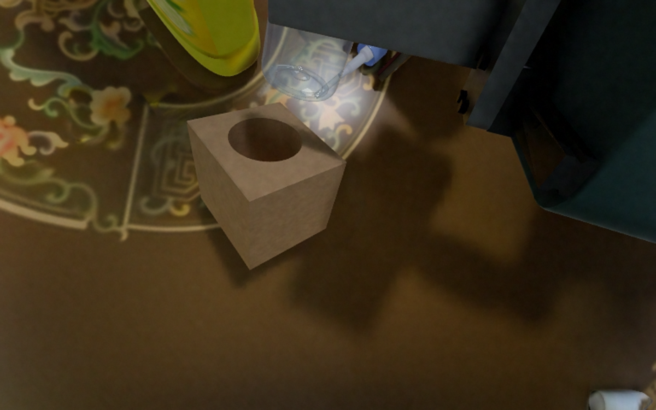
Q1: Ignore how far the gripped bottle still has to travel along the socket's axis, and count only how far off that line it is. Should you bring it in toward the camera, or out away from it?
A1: In toward the camera

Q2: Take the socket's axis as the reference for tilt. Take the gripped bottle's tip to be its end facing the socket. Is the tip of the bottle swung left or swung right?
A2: It's swung left.

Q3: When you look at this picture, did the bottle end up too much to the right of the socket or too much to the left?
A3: right

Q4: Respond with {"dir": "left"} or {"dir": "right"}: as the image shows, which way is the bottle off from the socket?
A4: {"dir": "right"}

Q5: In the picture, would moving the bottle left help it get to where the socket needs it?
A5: Yes
